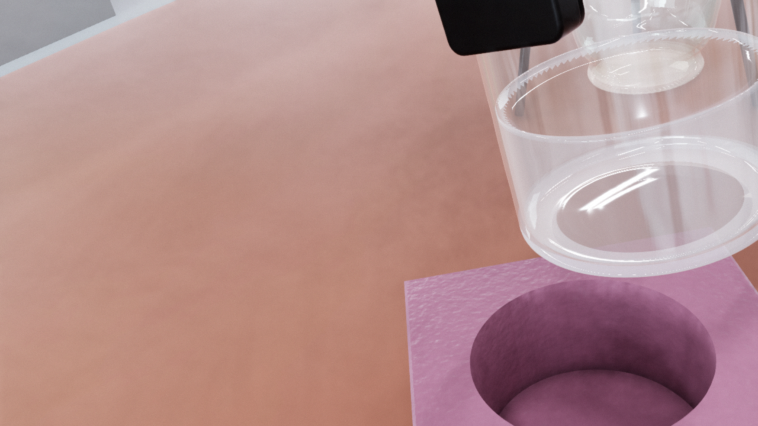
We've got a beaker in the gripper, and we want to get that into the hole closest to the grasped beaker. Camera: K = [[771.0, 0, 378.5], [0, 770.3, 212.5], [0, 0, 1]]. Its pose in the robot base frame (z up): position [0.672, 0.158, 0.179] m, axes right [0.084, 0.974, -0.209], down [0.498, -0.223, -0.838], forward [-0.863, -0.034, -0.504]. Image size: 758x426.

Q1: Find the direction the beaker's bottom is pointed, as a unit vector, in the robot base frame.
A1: [0.08, 0.08, -0.99]
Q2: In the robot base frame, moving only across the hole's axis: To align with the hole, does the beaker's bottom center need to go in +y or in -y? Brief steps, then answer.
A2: Move right ≈ -14.4 mm, along [0.30, 0.96, 0.00]
Move away from the camera ≈ -7.8 mm, along [-0.96, 0.30, 0.00]
y: -14.4 × 0.96 + -7.8 × 0.3 = -16.2 mm
Answer: -y
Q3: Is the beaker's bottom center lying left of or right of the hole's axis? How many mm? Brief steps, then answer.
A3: Bottom at (647, 210), hole at (587, 351)
Gap along the axis ≈ 32.0 mm
Pushed straight in, it lands at (652, 327)
Its miss has a component of 66.2 px right
Scale that way ≈ 4.59 px/mm
Offset = 66.2 / 4.59 = 14.4 mm
Answer: 14.4 mm right
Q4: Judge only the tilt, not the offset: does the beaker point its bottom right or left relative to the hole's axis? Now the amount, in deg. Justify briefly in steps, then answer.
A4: Bottom at (647, 210)
30 mm back along its center line: (625, 76)
If it were straight, that would be at (642, 77)
The difference has a component of 16.6 px left
At about 5.55 px/mm, that's 16.6 / 5.55 = 3.0 mm
Its top leans asin(3.0 / 30) = 6° that way, so its bottom points right
Answer: 6 degrees right
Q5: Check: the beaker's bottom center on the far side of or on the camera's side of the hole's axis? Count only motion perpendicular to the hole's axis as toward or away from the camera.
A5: Far side
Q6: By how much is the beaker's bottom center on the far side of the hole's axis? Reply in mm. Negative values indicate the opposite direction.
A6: 7.8
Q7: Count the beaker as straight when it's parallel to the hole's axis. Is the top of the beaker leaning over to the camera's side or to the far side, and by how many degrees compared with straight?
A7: To the far side, 3 degrees.
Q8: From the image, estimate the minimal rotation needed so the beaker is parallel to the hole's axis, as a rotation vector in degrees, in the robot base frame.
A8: [-5, 5, 0]
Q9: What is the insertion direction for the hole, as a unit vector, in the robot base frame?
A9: [0.00, 0.00, -1.00]
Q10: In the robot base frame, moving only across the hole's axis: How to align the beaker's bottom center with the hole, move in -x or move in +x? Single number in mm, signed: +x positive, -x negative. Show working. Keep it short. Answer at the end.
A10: Move right ≈ -14.4 mm, along [0.30, 0.96, 0.00]
Move away from the camera ≈ -7.8 mm, along [-0.96, 0.30, 0.00]
x: -14.4 × 0.3 + -7.8 × -0.96 = 3.2 mm
Answer: 3.2
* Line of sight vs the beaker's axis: 60 degrees
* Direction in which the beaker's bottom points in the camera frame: [0.29, 0.86, 0.43]
